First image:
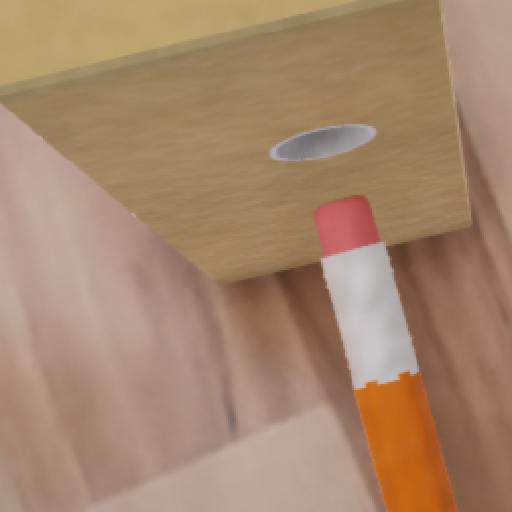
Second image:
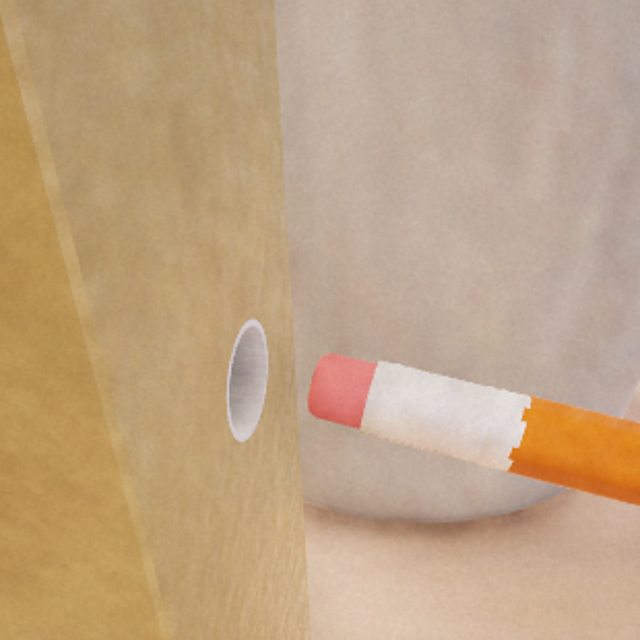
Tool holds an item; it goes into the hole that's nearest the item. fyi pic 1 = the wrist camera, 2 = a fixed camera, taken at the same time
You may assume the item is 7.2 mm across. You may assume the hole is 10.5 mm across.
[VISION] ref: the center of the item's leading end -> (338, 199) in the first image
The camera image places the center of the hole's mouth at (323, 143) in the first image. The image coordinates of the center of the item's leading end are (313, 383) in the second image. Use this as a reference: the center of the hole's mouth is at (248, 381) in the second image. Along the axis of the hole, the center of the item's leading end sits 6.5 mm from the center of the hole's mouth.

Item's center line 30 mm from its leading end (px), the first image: (413, 478)
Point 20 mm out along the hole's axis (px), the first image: (362, 325)
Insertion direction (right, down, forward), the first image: [-0.21, -0.95, 0.25]
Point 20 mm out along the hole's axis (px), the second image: (456, 404)
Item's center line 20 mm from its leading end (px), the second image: (523, 435)
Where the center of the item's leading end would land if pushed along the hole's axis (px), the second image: (249, 376)
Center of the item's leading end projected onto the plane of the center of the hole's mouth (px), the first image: (326, 141)
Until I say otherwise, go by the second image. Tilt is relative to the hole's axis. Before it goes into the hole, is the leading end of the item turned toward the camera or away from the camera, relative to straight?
toward
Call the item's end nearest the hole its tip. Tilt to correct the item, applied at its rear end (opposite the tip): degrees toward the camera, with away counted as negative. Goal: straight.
8°
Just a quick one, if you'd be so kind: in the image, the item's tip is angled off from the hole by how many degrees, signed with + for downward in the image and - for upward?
-8°
